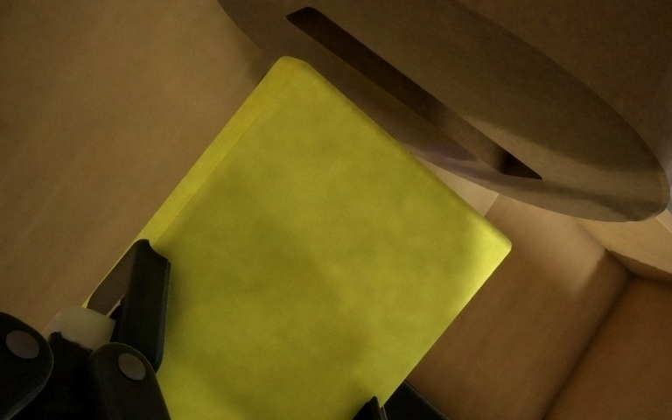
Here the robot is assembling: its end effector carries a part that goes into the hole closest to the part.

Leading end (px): (405, 151)
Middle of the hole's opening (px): (418, 101)
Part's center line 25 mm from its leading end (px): (338, 234)
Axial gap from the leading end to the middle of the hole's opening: 12.2 mm
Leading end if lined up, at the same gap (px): (393, 145)
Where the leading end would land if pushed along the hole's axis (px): (430, 107)
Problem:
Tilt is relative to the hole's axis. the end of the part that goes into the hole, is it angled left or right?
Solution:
right
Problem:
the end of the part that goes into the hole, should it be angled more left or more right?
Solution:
left
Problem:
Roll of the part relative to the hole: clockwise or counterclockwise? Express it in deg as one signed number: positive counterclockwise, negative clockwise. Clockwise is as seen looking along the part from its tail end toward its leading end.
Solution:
-1
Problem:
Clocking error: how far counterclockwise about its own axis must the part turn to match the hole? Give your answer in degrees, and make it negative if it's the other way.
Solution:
1
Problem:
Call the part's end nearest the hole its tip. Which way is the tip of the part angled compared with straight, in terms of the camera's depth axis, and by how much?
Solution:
Toward the camera, 7°
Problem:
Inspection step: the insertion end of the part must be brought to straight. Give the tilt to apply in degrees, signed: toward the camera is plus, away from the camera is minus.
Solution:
-7°
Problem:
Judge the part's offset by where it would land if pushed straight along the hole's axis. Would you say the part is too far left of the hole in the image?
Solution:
No
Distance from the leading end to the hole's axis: 3.0 mm
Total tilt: 12°
